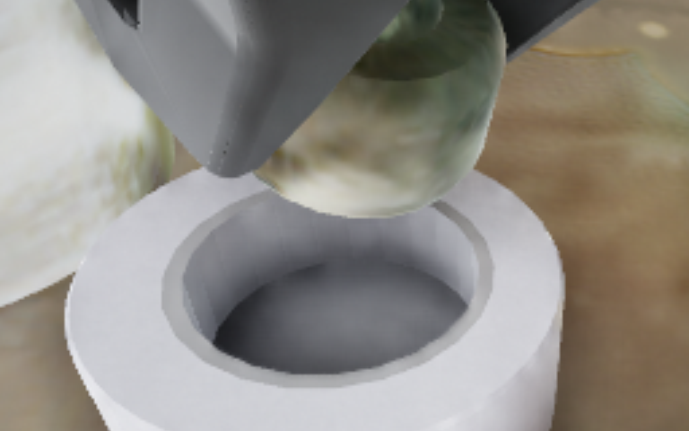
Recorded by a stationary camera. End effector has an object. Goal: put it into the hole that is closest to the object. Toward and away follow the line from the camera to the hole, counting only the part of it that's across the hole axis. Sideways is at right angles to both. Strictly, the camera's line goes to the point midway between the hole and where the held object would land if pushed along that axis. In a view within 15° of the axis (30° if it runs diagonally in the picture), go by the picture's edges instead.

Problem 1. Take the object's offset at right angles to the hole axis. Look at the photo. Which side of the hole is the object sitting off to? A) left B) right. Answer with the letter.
B
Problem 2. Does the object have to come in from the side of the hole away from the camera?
Yes
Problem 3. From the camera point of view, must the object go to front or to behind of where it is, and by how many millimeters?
To front, 13.1 mm
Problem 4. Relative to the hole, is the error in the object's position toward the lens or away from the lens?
Away from the lens
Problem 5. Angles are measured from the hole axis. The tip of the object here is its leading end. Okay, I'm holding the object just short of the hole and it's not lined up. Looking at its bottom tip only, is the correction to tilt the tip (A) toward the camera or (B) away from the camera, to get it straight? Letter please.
A
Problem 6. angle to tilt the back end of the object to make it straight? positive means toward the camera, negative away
-14.0°
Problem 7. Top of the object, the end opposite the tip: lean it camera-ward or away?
Away
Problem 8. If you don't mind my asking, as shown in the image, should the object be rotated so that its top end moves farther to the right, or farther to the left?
Its top end should move 7.8° farther to the left.
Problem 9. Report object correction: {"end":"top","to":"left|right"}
{"end":"top","to":"left"}
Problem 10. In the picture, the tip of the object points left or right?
left
